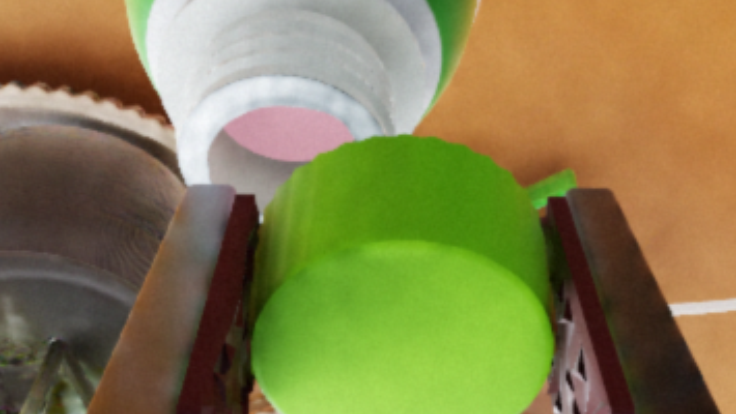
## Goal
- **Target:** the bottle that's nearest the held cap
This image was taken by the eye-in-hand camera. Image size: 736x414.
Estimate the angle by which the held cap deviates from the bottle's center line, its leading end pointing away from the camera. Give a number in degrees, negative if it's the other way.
5

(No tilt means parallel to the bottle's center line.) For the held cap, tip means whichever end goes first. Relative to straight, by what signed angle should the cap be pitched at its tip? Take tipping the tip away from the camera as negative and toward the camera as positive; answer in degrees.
+5°

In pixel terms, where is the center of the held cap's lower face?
(401,253)

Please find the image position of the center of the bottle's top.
(284,161)

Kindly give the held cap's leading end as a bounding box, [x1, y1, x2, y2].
[255, 133, 543, 356]

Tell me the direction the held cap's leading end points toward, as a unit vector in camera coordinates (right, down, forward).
[-0.05, -0.61, 0.79]

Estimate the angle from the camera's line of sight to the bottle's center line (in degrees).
40°

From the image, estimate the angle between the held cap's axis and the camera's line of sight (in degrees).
40°

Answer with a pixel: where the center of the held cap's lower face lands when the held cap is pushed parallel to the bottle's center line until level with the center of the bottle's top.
(399,162)

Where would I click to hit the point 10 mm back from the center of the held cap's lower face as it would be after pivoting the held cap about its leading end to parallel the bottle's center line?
(401,321)
